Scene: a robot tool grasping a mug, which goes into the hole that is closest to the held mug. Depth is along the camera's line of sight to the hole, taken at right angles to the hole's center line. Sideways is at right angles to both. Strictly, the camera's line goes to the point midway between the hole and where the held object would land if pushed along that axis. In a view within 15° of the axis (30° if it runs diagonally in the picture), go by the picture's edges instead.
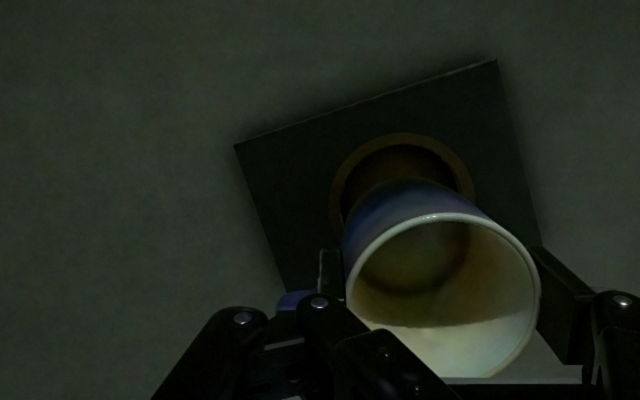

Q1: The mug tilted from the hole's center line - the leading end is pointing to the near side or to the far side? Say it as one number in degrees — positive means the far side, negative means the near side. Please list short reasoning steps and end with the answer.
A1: Leading end at [404, 234]
50 mm back along its center line: [430, 285]
If it were straight, that would be at [424, 275]
The difference has a component of 11.4 px to the far side
At about 2.78 px/mm, that's 11.4 / 2.78 = 4.1 mm
Its back end leans asin(4.1 / 50) = 5° that way, so its leading end points to the near side
Answer: -5
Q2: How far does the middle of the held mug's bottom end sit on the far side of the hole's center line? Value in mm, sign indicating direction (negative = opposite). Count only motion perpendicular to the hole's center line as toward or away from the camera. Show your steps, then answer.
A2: Leading end at [404, 234], hole at [401, 206]
Gap along the axis ≈ 27.8 mm
Pushed straight in, it lands at [397, 219]
Its miss has a component of 9.3 px to the far side
Scale that way ≈ 1.94 px/mm
Offset = 9.3 / 1.94 = 4.8 mm
Answer: 4.8
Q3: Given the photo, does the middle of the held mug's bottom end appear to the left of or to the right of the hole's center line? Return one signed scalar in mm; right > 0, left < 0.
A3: -4.9
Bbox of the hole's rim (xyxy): [339, 144, 463, 265]
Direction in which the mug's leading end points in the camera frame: [0.00, -0.28, 0.96]
